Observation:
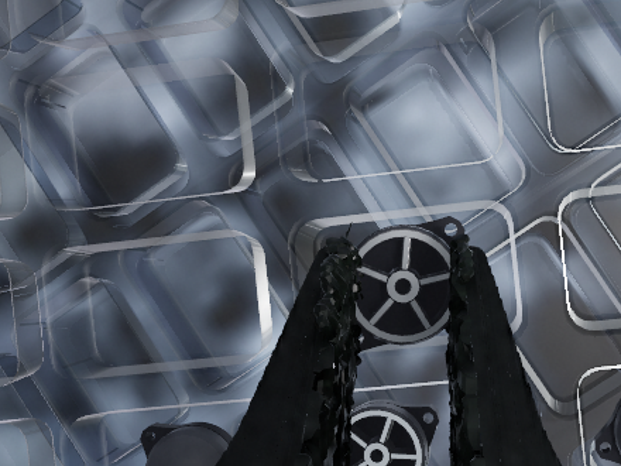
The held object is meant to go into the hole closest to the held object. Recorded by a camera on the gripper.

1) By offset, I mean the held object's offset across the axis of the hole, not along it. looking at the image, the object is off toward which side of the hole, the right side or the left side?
the right side
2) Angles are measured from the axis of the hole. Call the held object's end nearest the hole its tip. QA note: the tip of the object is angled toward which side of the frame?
Left
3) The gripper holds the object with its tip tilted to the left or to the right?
The tip is tilted to the left.
